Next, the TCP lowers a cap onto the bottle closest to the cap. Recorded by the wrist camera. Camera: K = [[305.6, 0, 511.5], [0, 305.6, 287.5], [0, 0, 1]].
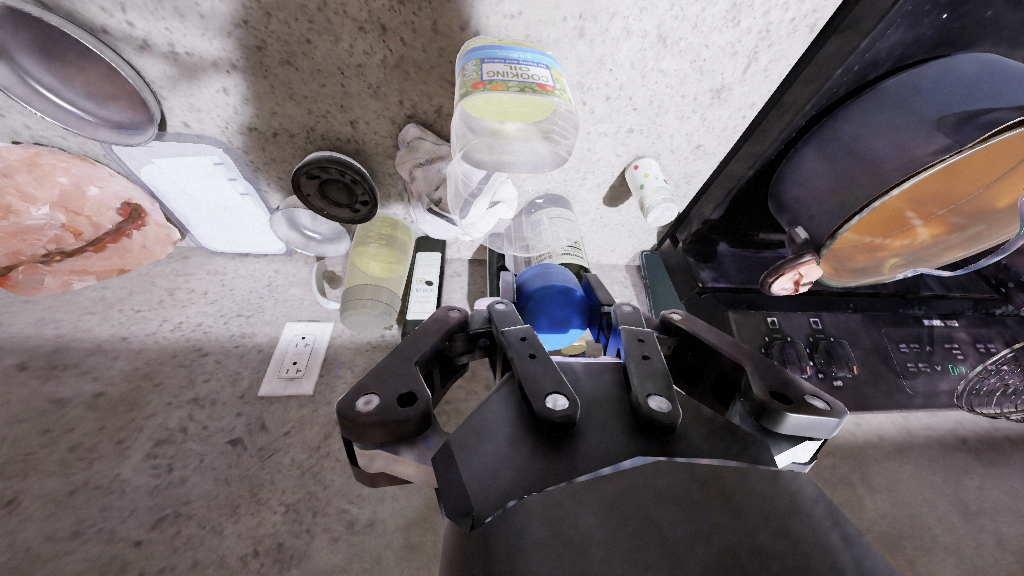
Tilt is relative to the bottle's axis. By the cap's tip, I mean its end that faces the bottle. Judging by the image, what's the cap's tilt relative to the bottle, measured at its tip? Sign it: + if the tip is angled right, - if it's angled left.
-3°
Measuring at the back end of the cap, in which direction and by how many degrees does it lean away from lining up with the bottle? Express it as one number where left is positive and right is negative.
-3°
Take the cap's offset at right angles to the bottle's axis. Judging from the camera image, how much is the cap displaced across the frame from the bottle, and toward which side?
3.9 mm toward the right
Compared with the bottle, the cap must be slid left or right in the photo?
Left
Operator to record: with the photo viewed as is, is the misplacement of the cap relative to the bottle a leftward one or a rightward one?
Rightward
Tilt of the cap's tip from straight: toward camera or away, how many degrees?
Away, 26°
